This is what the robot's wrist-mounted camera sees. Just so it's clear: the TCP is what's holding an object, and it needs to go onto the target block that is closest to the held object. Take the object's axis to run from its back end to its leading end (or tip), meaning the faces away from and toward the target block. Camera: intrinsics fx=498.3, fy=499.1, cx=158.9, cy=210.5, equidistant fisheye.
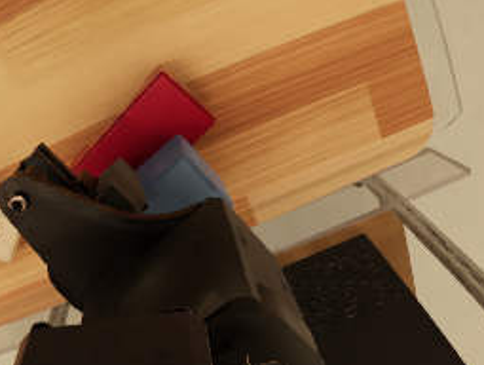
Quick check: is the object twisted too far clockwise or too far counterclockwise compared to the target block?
clockwise
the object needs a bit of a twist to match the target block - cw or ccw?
ccw
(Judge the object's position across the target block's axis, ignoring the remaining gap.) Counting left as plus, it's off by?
-4.5 mm
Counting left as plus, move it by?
4.5 mm
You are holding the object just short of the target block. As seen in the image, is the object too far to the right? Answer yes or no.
Yes
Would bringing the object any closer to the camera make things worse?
No
